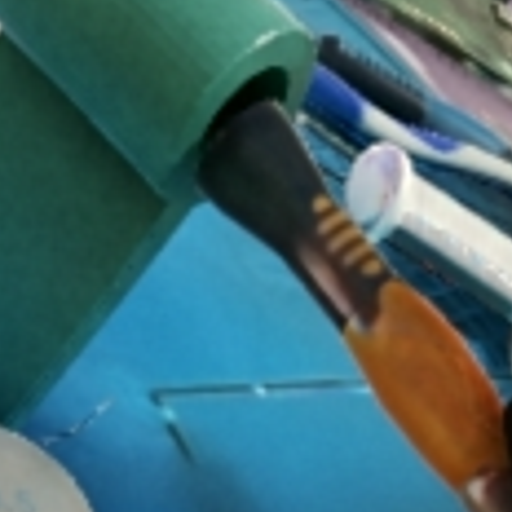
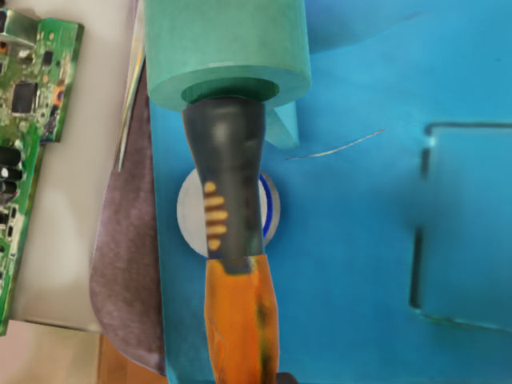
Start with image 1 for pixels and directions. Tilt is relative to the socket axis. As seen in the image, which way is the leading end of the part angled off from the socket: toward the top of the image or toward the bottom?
top
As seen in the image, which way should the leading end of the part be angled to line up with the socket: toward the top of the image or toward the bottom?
bottom
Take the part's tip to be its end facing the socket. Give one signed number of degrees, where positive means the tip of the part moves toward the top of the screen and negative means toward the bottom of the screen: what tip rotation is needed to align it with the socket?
-2
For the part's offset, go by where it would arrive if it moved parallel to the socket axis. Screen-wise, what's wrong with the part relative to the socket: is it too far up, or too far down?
It's too far down on the screen.
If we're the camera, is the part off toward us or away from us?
toward us
